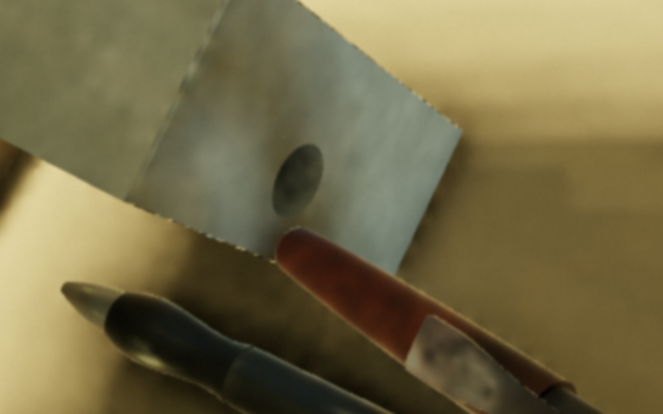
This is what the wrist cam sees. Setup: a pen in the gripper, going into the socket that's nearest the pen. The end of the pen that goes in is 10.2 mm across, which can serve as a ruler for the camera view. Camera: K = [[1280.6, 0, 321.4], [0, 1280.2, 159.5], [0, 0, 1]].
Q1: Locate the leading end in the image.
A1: (292, 247)
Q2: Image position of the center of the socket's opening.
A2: (298, 181)
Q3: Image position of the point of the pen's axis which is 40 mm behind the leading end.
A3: (466, 363)
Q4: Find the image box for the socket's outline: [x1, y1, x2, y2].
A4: [272, 144, 323, 218]
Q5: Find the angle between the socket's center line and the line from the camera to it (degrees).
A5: 58 degrees
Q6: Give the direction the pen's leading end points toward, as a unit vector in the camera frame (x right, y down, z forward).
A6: [-0.62, -0.35, 0.70]
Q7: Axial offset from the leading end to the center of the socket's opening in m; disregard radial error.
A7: 0.0039 m
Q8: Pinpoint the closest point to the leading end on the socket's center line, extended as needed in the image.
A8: (317, 190)
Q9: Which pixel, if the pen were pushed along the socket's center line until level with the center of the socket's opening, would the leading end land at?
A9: (274, 238)
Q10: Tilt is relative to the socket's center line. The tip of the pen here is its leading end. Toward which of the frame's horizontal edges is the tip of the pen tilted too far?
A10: Toward the top edge
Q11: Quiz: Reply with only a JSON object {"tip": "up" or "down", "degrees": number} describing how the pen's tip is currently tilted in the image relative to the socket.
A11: {"tip": "up", "degrees": 5}
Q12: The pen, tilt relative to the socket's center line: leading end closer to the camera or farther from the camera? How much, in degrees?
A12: farther, 13 degrees
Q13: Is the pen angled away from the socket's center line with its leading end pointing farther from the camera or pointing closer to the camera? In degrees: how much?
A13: farther, 13 degrees
